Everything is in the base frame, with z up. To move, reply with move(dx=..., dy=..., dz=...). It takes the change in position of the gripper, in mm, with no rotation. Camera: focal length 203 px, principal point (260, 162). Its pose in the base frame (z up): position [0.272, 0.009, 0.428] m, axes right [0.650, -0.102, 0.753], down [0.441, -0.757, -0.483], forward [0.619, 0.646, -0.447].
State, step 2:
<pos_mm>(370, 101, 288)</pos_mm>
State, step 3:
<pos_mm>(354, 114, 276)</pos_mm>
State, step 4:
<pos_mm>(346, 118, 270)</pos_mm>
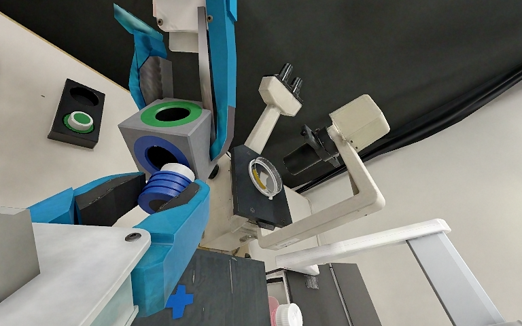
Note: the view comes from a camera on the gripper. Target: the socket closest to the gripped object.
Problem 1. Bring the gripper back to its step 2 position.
move(dx=24, dy=-17, dz=18)
